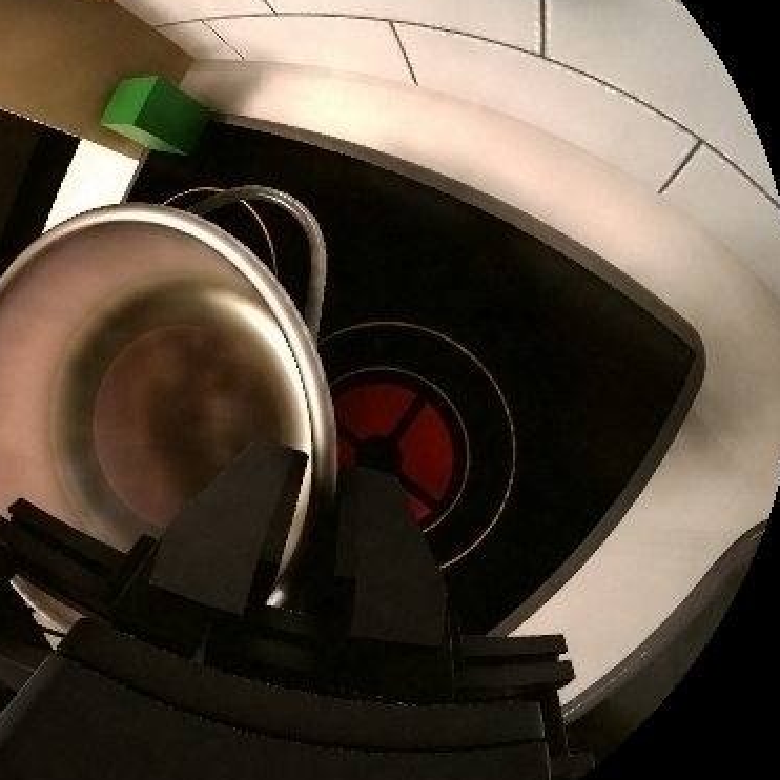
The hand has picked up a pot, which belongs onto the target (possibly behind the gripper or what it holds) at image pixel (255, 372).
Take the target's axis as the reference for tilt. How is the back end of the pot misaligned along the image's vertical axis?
Tilted up
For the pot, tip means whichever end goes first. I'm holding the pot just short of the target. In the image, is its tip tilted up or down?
Down
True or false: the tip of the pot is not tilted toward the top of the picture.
True
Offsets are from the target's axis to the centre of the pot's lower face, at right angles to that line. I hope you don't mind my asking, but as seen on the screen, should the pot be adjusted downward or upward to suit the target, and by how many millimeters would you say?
Upward, 18.6 mm
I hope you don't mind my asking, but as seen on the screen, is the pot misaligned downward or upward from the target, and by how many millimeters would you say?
Downward, 18.6 mm
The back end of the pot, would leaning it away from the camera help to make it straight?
Yes
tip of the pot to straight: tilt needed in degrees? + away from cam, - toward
-18°
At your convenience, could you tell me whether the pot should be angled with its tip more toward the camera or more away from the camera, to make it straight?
Toward
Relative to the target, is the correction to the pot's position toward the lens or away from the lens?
Toward the lens
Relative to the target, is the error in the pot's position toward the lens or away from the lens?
Away from the lens
